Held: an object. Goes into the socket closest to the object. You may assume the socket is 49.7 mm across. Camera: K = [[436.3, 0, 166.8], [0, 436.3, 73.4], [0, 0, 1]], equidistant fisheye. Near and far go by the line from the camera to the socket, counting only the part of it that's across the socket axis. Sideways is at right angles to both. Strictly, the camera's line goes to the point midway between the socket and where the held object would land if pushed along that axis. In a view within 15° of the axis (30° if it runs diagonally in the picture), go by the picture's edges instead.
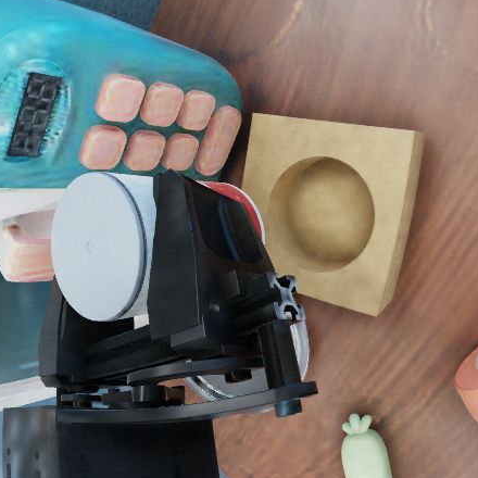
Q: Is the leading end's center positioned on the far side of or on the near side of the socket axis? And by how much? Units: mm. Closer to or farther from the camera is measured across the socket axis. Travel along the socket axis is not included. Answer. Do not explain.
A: 27 mm to the far side
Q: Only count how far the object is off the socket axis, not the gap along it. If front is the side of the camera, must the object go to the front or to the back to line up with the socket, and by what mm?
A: To the front, 27 mm.
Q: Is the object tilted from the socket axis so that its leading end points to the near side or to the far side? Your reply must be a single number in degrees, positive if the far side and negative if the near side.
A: -1
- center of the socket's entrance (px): (318, 215)
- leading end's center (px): (218, 238)
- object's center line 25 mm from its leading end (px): (172, 242)
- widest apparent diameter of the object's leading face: 112 px
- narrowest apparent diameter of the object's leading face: 90 px
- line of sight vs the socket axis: 24°
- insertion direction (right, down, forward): [0.68, 0.16, 0.71]
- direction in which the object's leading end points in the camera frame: [0.71, 0.22, 0.67]
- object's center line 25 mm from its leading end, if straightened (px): (174, 247)
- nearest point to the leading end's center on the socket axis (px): (278, 226)
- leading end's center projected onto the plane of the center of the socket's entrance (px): (264, 227)
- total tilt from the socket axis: 4°
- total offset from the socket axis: 27 mm
